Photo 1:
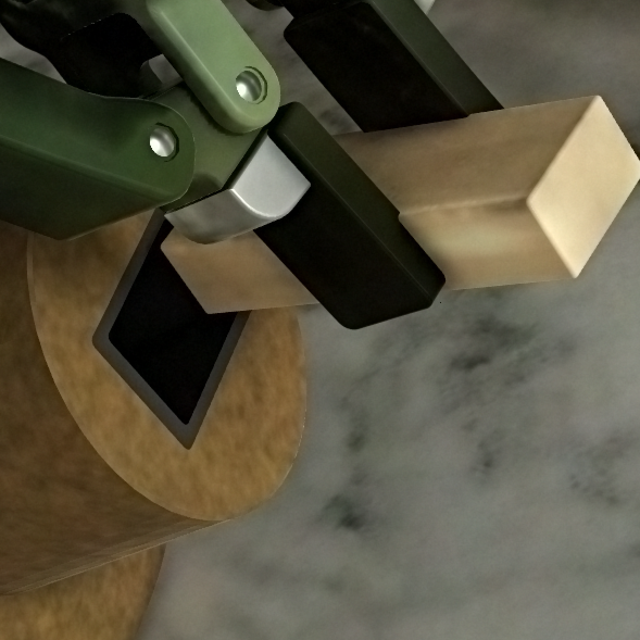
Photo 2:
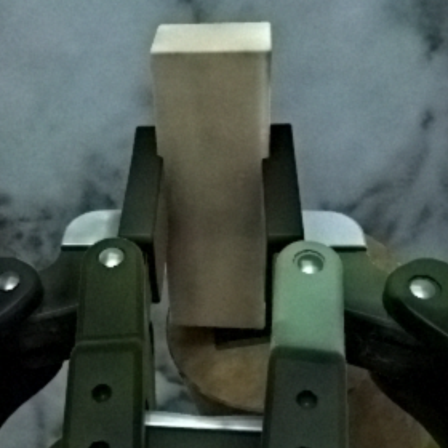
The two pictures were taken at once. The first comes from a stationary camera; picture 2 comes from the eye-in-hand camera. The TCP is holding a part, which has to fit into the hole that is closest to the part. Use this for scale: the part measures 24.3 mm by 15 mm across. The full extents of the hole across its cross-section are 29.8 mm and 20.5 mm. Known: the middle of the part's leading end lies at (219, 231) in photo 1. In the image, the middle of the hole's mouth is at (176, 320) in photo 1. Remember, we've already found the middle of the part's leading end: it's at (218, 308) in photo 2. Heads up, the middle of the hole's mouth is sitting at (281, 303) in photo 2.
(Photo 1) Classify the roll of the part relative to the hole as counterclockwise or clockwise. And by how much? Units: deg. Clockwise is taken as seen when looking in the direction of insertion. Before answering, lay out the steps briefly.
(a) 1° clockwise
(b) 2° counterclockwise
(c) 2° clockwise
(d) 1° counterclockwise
Across its leading end, its midline runs from (195, 196) to (243, 265)
Matched to the hole, that would run from (194, 197) to (243, 264)
So it's rolled about 2° clockwise
Answer: c
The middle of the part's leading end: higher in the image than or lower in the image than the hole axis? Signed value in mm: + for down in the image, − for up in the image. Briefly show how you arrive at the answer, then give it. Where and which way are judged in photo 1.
Leading end at (219, 231), hole at (176, 320)
Gap along the axis ≈ 5.8 mm
Pushed straight in, it lands at (193, 242)
Its miss has a component of 65.3 px up in the image
Scale that way ≈ 6.18 px/mm
Offset = 65.3 / 6.18 = 10.6 mm
Answer: -10.6
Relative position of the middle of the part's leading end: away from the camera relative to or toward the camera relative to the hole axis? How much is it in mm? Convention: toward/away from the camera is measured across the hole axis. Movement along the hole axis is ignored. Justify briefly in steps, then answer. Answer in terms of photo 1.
Photo 1: leading end at (219, 231), hole at (176, 320)
Photo 2: leading end at (218, 308), hole at (281, 303)
Let g be the gap along the axis, d the offset away from photo 1's camera, and s the offset downward in photo 1
s ≈ -10.6 mm
In photo 1 it looks 12.0 mm out along the axis: 0.79 g + 0.61 d + 0.01 s = 12.0
In photo 2 it looks -16.2 mm across the axis (right is positive): -0.78 d + 0.63 s = -16.2
Solving: g = 5.9 mm, d = 12.2 mm
Answer: 12.2 mm away
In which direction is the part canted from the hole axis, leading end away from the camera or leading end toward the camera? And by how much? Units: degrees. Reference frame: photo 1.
10° away
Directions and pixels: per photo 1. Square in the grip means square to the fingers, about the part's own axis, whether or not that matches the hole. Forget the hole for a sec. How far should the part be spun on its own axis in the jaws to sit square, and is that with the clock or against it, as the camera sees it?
2 degrees against the clock
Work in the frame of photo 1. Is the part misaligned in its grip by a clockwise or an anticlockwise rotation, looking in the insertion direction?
Clockwise
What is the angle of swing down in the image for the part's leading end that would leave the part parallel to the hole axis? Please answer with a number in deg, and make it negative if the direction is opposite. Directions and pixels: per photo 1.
11
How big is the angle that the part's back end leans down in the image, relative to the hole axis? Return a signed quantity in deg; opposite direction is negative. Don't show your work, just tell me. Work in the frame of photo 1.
11
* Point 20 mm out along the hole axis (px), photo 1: (270, 282)
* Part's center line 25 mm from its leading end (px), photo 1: (330, 217)
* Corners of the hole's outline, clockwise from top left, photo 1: (165, 216), (241, 304), (186, 427), (106, 337)
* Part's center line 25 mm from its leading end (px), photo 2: (216, 233)
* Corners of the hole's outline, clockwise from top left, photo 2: (227, 284), (333, 266), (343, 324), (227, 341)
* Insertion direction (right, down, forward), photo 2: [0.34, 0.76, 0.56]
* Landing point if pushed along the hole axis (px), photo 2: (224, 321)
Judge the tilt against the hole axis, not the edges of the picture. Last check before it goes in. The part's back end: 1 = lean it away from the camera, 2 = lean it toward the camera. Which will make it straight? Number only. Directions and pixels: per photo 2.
2
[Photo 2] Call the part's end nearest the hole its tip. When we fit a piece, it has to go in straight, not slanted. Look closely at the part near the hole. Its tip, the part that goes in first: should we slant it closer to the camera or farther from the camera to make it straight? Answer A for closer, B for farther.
B
